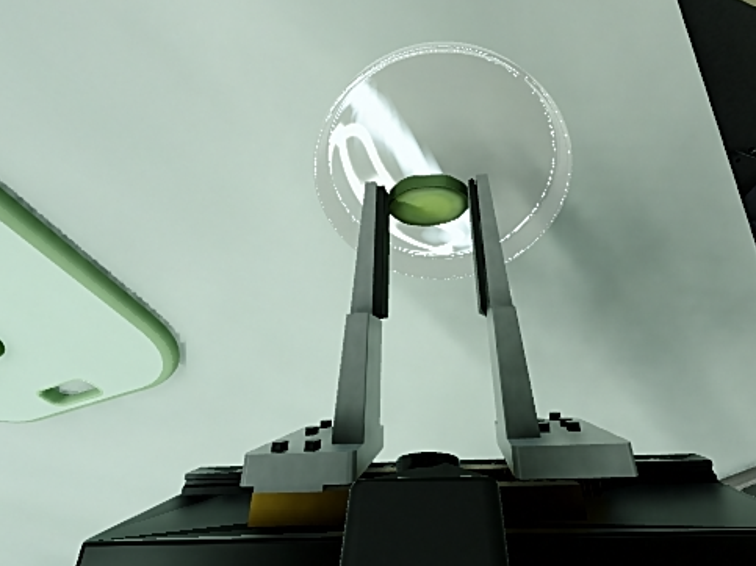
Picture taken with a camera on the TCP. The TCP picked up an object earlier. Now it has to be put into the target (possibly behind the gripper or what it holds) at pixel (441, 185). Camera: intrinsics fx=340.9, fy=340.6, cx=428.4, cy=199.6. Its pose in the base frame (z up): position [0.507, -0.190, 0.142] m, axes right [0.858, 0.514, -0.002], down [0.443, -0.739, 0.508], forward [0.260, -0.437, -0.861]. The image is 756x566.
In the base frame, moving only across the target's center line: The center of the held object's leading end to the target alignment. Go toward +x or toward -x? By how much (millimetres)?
4.3 mm +x
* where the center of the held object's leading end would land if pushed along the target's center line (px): (428, 187)
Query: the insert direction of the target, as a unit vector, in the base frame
[0.00, 0.00, -1.00]
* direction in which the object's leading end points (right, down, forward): [-0.03, -0.85, 0.52]
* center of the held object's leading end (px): (428, 196)
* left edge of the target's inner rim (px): (319, 189)
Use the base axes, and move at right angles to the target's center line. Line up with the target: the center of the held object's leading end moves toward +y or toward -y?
+y
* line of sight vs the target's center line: 28°
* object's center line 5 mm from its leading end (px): (428, 207)
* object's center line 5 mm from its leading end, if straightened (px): (428, 203)
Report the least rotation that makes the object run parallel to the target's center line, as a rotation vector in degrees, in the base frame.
[-23, -16, 0]
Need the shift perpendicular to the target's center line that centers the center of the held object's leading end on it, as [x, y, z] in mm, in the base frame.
[4.3, 3.6, 0.0]
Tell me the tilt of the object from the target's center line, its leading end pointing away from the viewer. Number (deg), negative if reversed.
-28
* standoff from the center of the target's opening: 7.6 mm
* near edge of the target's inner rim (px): (439, 52)
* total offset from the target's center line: 5.6 mm
